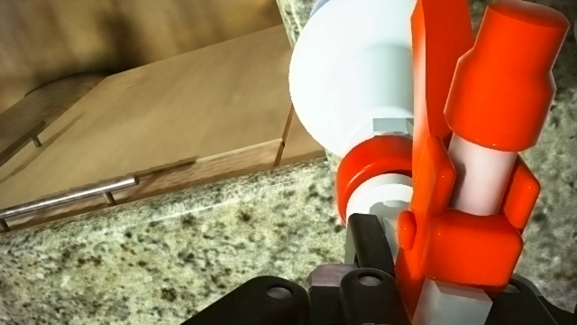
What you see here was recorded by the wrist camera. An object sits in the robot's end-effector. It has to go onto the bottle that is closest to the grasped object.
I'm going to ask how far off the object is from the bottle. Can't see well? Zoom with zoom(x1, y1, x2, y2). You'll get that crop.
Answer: zoom(230, 25, 530, 325)
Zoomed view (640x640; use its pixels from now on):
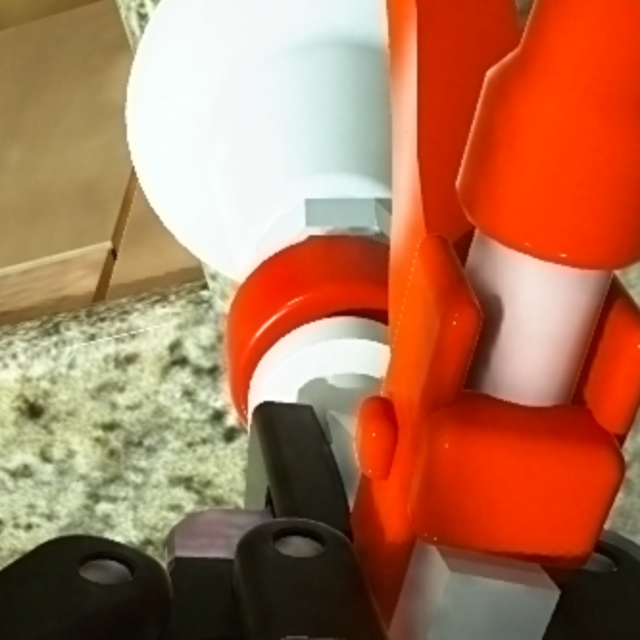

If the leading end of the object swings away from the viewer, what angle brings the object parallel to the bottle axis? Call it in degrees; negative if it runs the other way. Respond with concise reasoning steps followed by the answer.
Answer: Leading end at (333, 330)
50 mm back along its center line: (377, 550)
If it were straight, that would be at (348, 527)
The difference has a component of 25.5 px away from the viewer
At about 6.82 px/mm, that's 25.5 / 6.82 = 3.7 mm
Its back end leans asin(3.7 / 50) = 4° that way, so its leading end points toward the viewer
Answer: 4

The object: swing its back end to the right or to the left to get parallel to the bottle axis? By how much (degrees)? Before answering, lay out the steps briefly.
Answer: Leading end at (333, 330)
50 mm back along its center line: (377, 550)
If it were straight, that would be at (348, 527)
The difference has a component of 27.2 px to the right
At about 8.47 px/mm, that's 27.2 / 8.47 = 3.2 mm
Its back end leans asin(3.2 / 50) = 4° that way, so its leading end points to the left
Answer: 4 degrees left

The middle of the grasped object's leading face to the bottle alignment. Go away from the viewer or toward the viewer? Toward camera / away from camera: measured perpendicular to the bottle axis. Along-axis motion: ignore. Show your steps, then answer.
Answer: Leading end at (333, 330), bottle at (339, 303)
Gap along the axis ≈ 2.6 mm
Pushed straight on, it lands at (333, 322)
Its miss has a component of 18.7 px away from the viewer
Scale that way ≈ 5.77 px/mm
Offset = 18.7 / 5.77 = 3.2 mm
Answer: Toward

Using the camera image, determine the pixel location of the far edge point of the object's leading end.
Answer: (340, 417)

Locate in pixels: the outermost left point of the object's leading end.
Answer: (226, 341)

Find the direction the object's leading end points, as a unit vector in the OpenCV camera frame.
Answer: [0.03, -0.50, 0.86]

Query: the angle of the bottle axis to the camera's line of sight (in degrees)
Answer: 27
